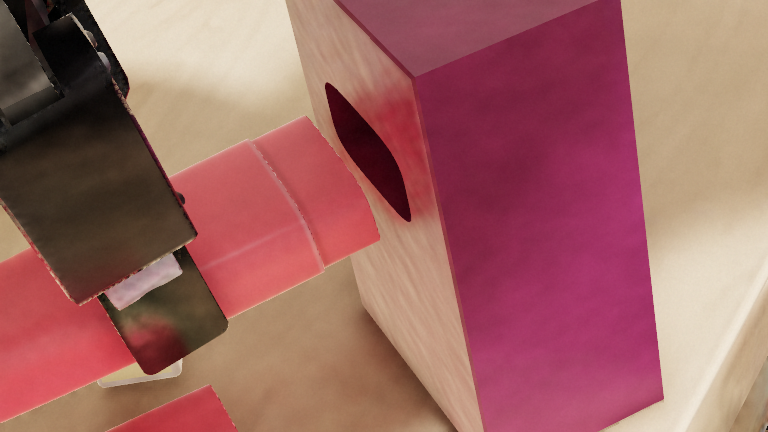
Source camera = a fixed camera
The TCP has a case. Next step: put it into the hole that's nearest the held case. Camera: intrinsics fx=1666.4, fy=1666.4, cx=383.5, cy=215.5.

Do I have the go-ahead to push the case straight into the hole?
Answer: No. Tilt the case's rear end 3° toward the top of the picture and 4° to the near side, pivoting on its leading end. Move the case 3 mm toward the top of the picture and 16 mm to the near side. Then push it straight in.
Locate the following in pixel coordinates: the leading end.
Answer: [341, 175]
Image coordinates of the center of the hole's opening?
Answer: [366, 150]
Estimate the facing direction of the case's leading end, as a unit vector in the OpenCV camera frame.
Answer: [0.88, -0.44, 0.16]
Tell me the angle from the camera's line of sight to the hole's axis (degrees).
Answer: 76°
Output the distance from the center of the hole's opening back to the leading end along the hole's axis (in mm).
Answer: 4 mm
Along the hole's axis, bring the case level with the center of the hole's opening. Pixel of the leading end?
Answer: [356, 169]
